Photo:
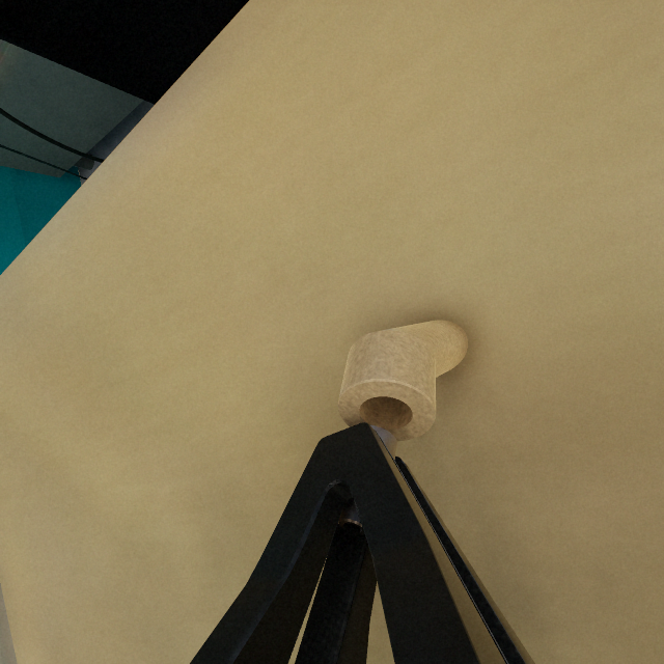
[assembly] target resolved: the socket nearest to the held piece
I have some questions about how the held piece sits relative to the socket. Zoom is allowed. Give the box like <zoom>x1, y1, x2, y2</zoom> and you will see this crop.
<zoom>280, 370, 480, 570</zoom>
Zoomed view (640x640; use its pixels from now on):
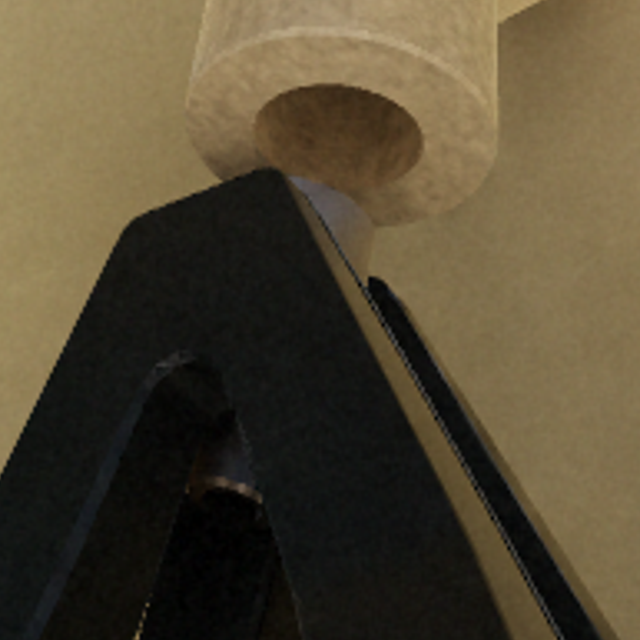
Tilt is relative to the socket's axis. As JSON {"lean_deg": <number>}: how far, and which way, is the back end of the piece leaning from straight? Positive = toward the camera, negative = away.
{"lean_deg": -2}
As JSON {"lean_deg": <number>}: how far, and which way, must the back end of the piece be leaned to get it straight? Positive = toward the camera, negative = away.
{"lean_deg": 2}
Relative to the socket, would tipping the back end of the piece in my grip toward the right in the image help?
Yes
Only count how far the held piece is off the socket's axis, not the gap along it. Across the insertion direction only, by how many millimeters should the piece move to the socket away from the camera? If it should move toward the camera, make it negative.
-6.6 mm
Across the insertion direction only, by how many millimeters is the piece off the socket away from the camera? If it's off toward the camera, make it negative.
+6.6 mm
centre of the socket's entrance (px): [337, 138]
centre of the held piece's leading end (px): [302, 212]
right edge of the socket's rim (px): [423, 150]
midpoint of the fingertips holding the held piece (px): [265, 262]
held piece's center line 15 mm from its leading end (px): [258, 389]
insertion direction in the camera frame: [0.18, -0.66, 0.73]
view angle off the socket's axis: 53°
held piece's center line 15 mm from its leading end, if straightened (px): [281, 390]
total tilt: 7°
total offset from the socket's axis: 6.9 mm
